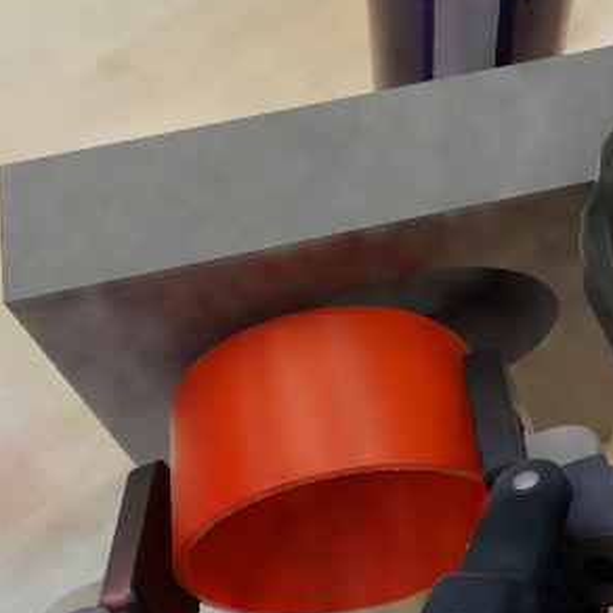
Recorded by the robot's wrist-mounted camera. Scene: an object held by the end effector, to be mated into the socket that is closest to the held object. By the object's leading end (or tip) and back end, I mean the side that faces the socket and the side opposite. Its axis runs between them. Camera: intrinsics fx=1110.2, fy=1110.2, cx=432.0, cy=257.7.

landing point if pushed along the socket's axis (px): (320, 363)
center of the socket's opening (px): (410, 345)
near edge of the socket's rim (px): (401, 274)
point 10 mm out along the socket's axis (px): (421, 390)
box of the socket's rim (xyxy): [257, 267, 558, 409]
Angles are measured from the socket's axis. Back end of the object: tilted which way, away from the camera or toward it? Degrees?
Toward the camera, 9°
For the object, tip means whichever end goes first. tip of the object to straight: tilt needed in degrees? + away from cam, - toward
-9°
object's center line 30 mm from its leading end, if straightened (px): (354, 539)
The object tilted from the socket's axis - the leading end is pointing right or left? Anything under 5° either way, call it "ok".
ok
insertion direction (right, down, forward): [-0.22, -0.86, 0.47]
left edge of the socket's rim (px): (258, 379)
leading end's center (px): (325, 390)
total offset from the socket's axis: 18 mm
